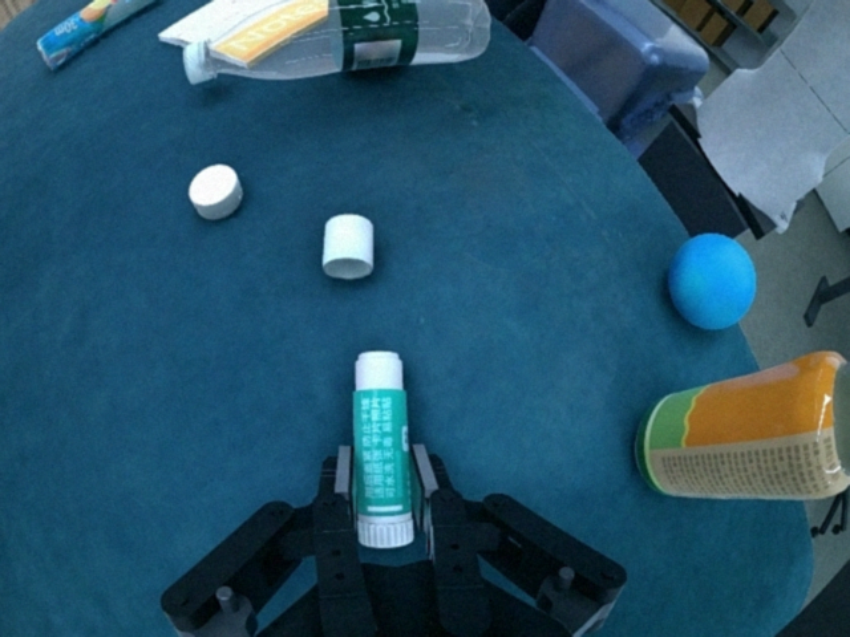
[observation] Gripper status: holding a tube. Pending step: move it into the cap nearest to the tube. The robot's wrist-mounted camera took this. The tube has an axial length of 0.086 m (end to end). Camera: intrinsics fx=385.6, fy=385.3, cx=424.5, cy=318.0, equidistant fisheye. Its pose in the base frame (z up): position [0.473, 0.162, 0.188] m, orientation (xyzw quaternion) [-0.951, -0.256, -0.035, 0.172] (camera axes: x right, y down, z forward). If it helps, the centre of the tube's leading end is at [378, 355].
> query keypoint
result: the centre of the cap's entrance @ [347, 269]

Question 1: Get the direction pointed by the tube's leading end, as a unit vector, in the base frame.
[-0.53, 0.85, 0.01]
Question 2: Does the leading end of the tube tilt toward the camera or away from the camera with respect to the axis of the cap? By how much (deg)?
0°
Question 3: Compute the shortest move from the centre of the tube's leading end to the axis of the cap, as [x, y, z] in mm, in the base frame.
[-12.8, -7.8, -0.2]
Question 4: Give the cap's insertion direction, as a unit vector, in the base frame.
[-0.52, 0.85, 0.00]
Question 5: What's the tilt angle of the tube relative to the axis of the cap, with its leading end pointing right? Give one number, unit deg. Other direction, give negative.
0
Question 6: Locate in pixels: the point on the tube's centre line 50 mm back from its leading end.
[382, 464]
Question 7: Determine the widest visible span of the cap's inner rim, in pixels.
43 px
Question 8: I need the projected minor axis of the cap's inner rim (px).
18 px
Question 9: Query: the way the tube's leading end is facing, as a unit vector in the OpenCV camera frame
[-0.05, -0.95, 0.30]
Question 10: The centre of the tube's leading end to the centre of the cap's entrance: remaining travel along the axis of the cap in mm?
44 mm
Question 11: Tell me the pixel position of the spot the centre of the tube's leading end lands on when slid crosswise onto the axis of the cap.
[346, 355]
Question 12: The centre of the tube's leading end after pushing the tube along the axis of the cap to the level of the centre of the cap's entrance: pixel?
[377, 269]
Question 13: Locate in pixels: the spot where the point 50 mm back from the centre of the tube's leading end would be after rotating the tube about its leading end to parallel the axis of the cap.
[381, 464]
